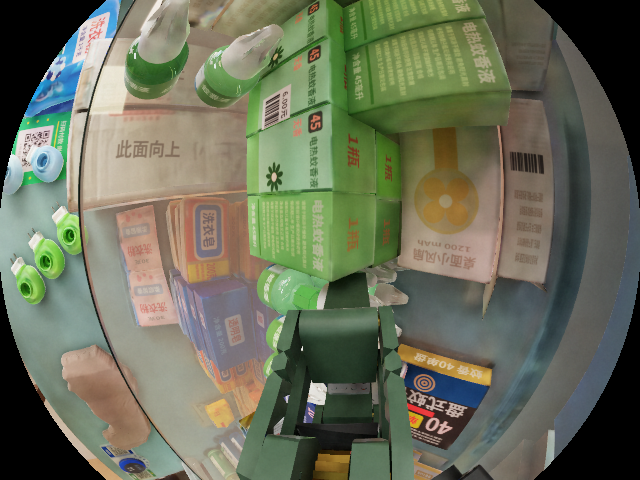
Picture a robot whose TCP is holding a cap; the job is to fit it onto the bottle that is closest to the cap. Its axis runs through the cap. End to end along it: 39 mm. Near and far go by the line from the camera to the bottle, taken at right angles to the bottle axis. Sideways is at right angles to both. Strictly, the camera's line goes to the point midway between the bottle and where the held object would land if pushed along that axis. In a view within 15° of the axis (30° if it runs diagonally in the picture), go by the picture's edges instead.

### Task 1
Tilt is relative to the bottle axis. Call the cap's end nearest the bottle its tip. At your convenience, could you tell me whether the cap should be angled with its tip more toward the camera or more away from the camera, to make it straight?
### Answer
Away
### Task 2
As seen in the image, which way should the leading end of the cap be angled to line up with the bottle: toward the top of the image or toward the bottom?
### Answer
top
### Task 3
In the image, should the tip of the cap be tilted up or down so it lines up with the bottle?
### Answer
up
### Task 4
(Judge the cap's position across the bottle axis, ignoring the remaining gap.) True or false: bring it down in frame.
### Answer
True
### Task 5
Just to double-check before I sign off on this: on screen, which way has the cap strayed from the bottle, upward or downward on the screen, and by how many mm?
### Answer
Upward, 3.9 mm
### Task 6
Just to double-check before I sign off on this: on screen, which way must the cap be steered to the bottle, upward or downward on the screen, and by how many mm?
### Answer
Downward, 3.9 mm
